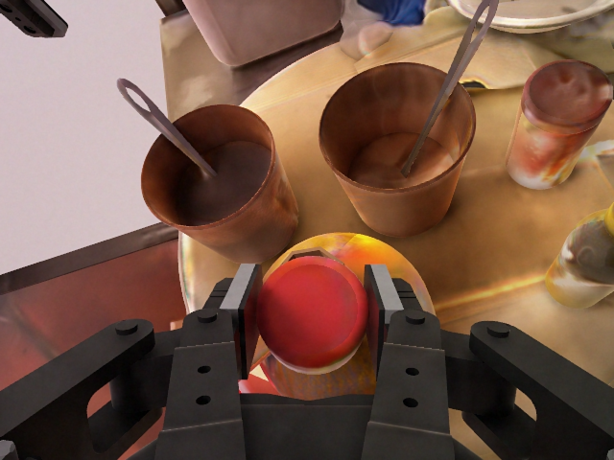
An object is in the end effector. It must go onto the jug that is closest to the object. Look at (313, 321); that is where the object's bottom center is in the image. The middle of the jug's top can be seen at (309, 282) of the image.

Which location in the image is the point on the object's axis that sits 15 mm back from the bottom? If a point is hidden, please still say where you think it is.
(312, 312)
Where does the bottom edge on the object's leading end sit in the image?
(313, 375)
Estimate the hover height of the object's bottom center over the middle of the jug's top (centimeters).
0.71
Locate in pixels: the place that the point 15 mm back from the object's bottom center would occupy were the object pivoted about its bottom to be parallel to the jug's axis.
(302, 312)
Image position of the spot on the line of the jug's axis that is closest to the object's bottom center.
(304, 277)
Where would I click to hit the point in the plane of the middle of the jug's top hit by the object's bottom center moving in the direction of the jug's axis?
(317, 326)
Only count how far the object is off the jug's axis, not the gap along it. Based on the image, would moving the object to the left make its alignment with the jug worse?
No
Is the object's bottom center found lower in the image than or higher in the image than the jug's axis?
lower
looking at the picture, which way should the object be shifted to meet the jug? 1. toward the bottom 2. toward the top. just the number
2
